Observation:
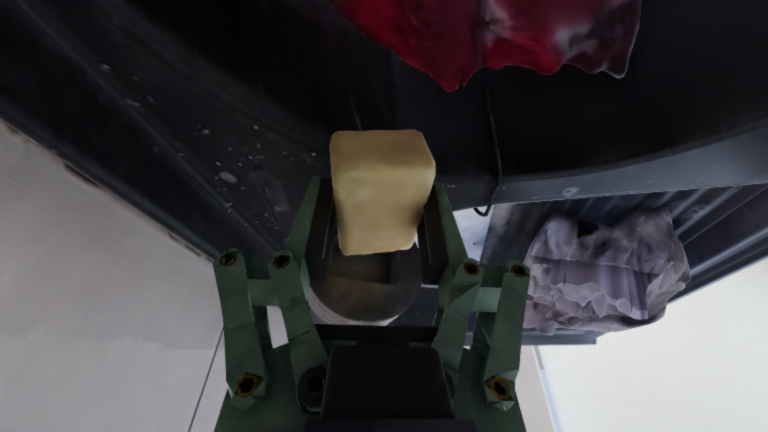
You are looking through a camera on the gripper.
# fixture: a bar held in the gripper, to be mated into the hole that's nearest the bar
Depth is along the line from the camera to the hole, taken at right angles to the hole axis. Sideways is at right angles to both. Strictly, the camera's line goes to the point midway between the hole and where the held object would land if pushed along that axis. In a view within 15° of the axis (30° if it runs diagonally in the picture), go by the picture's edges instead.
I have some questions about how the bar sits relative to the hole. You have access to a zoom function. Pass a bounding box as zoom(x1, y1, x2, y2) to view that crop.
zoom(240, 110, 490, 360)
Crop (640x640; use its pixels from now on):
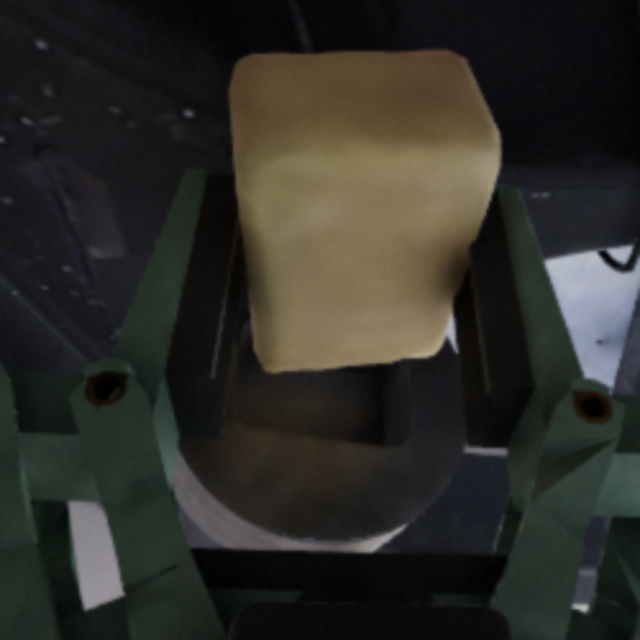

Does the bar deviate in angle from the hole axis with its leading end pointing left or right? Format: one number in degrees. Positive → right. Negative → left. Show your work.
Leading end at (343, 322)
50 mm back along its center line: (359, 182)
If it were straight, that would be at (409, 199)
The difference has a component of 52.0 px left
At about 5.01 px/mm, that's 52.0 / 5.01 = 10.4 mm
Its rear end leans asin(10.4 / 50) = 12° that way, so its leading end points right
So: +12

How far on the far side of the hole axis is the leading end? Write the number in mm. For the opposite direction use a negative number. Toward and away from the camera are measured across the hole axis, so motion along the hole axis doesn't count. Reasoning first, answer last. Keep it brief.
Leading end at (343, 322), hole at (325, 380)
Gap along the axis ≈ 15.3 mm
Pushed straight in, it lands at (329, 349)
Its miss has a component of 28.9 px away from the camera
Scale that way ≈ 3.27 px/mm
Offset = 28.9 / 3.27 = 8.8 mm
So: +8.8

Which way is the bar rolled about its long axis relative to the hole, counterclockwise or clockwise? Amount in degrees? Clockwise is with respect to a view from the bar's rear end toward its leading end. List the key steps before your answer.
Across its leading end, its midline runs from (259, 330) to (425, 314)
Matched to the hole, that would run from (259, 316) to (426, 327)
So it's rolled about 11° counterclockwise
So: counterclockwise, 11°

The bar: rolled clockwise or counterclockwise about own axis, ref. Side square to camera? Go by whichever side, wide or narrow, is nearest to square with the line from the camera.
counterclockwise

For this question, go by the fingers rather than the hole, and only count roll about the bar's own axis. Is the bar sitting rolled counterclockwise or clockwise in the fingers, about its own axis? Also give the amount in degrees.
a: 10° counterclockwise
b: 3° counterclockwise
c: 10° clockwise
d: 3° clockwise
a

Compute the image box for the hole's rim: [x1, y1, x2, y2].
[227, 314, 410, 450]

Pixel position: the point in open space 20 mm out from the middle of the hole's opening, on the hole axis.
(345, 345)

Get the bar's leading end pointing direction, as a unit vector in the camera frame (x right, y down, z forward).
[-0.09, 0.61, 0.79]
